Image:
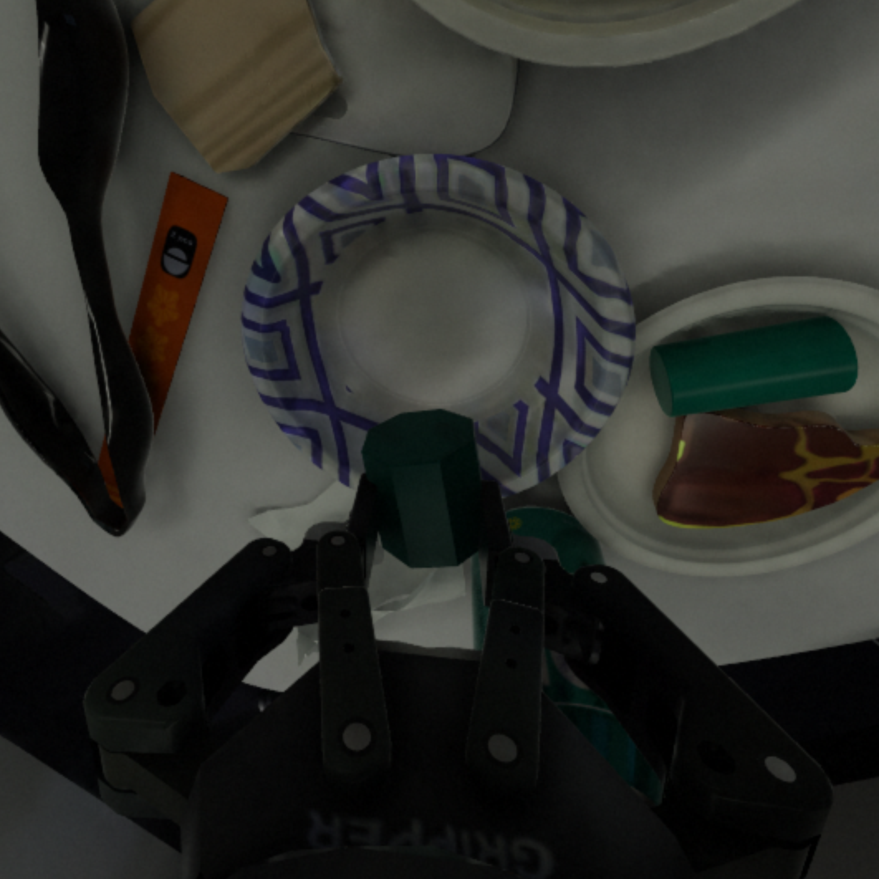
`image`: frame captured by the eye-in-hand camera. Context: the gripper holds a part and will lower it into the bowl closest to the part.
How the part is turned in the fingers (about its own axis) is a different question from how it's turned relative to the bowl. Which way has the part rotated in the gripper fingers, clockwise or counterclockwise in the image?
Counterclockwise
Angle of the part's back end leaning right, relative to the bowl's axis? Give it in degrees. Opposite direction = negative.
-0.6
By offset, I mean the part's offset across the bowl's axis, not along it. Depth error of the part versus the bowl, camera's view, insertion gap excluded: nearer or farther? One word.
farther
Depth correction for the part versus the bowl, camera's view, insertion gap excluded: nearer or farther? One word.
nearer
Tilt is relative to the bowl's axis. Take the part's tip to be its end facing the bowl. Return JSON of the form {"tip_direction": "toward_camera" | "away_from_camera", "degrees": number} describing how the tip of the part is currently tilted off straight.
{"tip_direction": "away_from_camera", "degrees": 8.3}
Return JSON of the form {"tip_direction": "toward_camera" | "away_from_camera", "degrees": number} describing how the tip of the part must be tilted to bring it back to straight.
{"tip_direction": "toward_camera", "degrees": 8.3}
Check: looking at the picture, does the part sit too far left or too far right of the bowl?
Too far right
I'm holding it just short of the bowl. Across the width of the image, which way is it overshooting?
To the right.
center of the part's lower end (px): (429, 456)
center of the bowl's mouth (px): (424, 362)
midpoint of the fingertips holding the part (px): (428, 500)
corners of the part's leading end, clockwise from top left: (396, 413), (445, 407), (461, 498), (414, 502)
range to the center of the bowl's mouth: 21.2 cm
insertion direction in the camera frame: [0.16, -0.44, 0.88]
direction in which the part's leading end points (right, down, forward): [0.16, -0.31, 0.94]
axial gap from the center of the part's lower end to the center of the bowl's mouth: 14.6 mm
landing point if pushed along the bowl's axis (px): (430, 433)
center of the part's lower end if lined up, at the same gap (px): (422, 382)
